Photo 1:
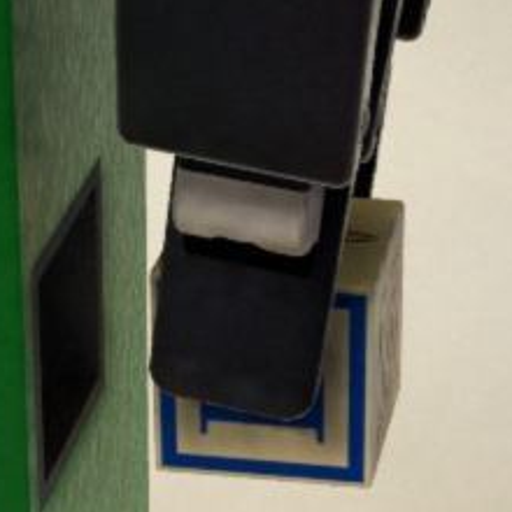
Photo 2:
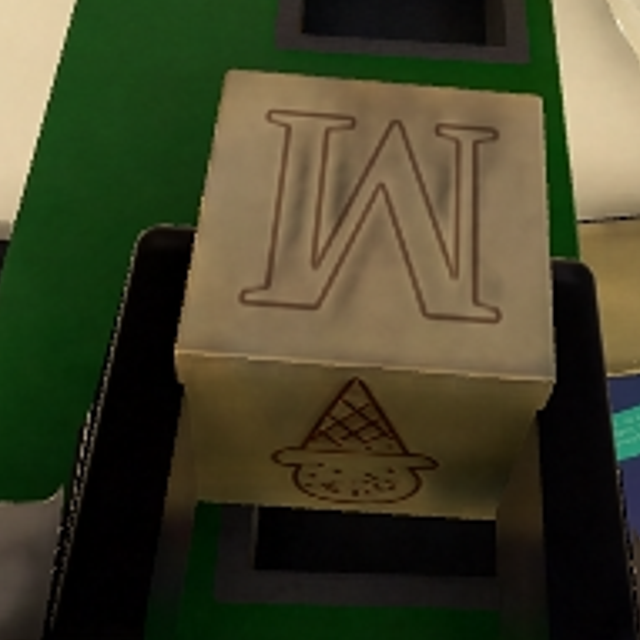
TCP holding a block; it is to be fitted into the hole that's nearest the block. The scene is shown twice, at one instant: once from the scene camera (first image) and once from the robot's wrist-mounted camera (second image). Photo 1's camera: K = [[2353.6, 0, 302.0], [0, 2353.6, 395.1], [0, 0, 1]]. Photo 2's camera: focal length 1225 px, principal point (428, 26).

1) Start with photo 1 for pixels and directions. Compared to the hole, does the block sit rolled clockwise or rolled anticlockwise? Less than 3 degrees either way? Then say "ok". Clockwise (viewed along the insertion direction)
ok
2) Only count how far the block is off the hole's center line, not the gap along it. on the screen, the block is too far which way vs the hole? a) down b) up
b
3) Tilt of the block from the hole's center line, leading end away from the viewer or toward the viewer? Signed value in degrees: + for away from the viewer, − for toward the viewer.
1
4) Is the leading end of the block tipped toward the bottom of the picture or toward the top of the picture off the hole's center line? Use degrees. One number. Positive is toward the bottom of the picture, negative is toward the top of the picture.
1
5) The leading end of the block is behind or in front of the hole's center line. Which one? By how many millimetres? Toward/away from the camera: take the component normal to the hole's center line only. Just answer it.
behind, 5 mm
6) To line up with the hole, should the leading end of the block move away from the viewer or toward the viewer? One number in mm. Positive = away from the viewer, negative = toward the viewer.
-5
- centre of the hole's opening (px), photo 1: (70, 332)
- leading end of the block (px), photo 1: (175, 325)
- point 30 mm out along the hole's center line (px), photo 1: (288, 354)
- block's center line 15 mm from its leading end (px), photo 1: (283, 333)
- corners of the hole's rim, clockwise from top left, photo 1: (95, 184), (99, 376), (44, 485), (37, 282)
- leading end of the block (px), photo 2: (355, 369)
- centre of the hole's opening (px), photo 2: (399, 434)
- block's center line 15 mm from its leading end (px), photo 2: (365, 296)
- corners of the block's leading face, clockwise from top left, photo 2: (229, 237), (497, 258), (501, 523), (187, 502)
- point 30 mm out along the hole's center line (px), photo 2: (426, 289)
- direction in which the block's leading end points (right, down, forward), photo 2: [-0.10, 0.67, 0.73]
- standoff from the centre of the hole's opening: 13 mm
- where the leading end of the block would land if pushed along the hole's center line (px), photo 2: (349, 429)
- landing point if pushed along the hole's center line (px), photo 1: (80, 316)
